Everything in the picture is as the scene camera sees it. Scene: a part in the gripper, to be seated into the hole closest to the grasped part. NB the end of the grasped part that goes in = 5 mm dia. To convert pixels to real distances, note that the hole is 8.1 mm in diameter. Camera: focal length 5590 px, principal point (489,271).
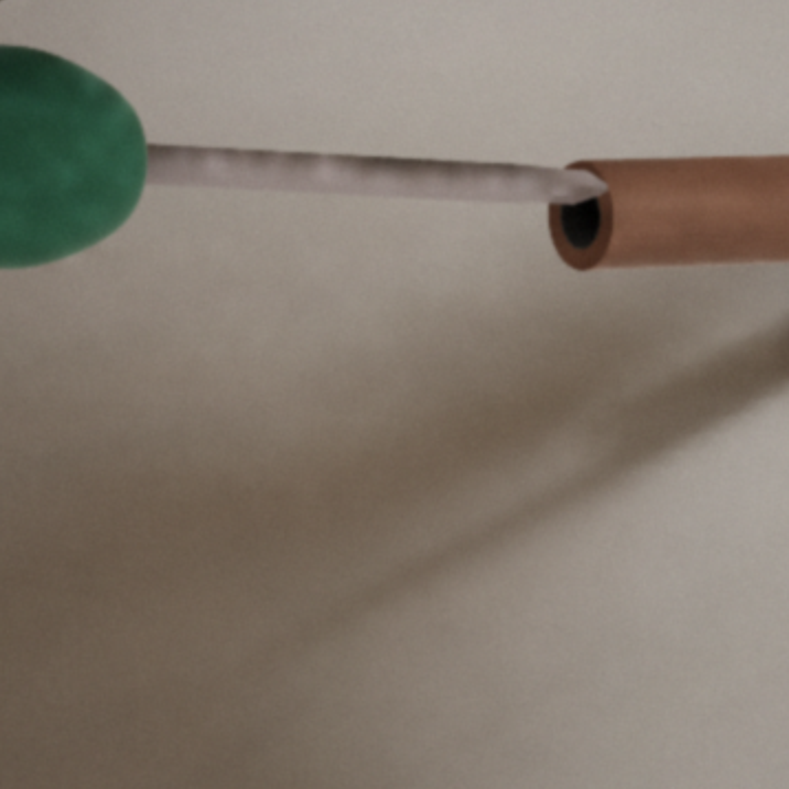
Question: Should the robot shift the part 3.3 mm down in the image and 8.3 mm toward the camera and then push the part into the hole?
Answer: No. That move goes the wrong way. Swing the part's back end 3° down in the image and 2° away from the camera, pivoting on its leading end. Shift the part 3.3 mm down in the image and 8.3 mm away from the camera. Then push it straight in.

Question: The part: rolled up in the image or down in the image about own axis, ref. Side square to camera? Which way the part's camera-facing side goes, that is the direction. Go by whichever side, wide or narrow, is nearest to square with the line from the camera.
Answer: up
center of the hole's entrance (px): (580,215)
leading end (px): (606,188)
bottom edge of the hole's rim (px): (581,247)
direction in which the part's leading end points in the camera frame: [0.79, 0.03, 0.62]
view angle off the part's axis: 51°
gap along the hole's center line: 2.0 mm
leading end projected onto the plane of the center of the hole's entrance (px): (618,188)
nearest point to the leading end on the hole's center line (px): (567,216)
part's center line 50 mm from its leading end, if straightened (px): (277,198)
